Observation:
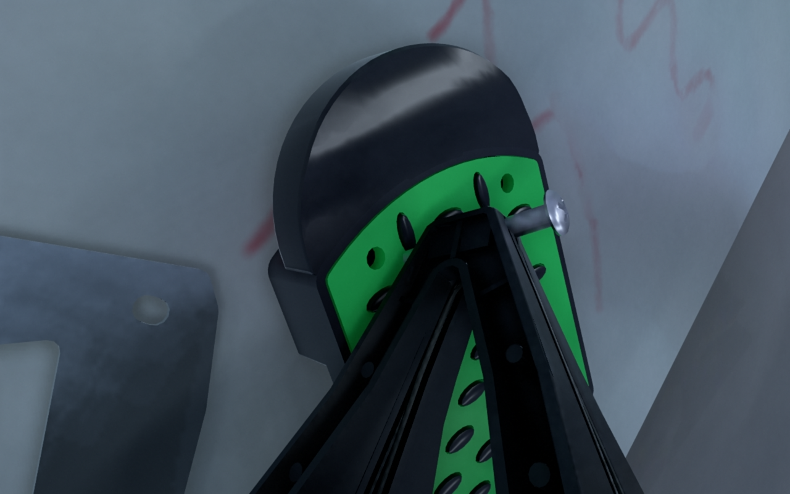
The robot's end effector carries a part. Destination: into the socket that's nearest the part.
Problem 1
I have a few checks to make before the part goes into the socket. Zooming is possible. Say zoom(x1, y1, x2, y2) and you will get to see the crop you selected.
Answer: zoom(280, 140, 570, 430)
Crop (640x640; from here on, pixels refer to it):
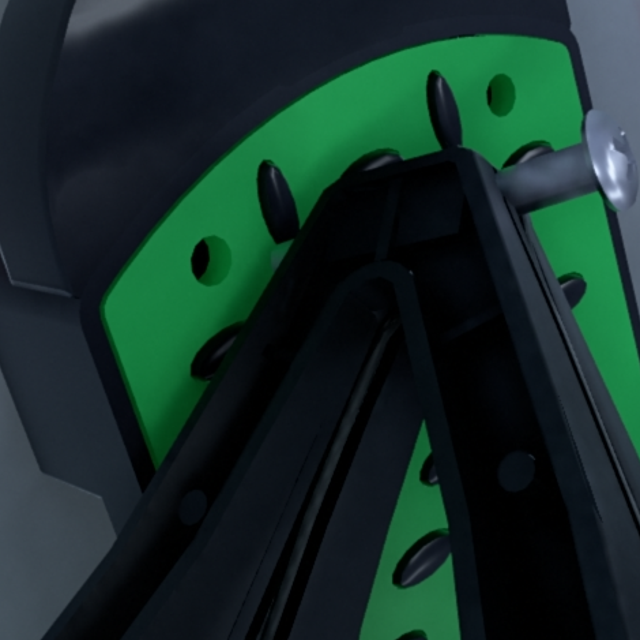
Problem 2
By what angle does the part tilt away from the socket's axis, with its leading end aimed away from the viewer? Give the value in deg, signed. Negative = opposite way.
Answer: -17
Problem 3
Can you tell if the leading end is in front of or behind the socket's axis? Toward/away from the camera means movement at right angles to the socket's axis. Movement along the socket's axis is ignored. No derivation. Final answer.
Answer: Behind
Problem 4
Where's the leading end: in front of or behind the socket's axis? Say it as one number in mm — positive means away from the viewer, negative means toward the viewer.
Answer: 6
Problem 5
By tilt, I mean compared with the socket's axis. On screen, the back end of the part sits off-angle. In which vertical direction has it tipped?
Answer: Up
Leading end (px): x=283, y=266
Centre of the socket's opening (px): x=211, y=261
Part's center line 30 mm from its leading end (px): x=615, y=158
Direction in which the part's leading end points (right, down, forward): [-0.81, 0.28, 0.52]
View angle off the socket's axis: 37°
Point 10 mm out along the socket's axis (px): x=286, y=272
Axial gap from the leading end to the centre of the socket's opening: 3 mm
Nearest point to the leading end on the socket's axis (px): x=230, y=264
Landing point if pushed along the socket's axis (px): x=264, y=263
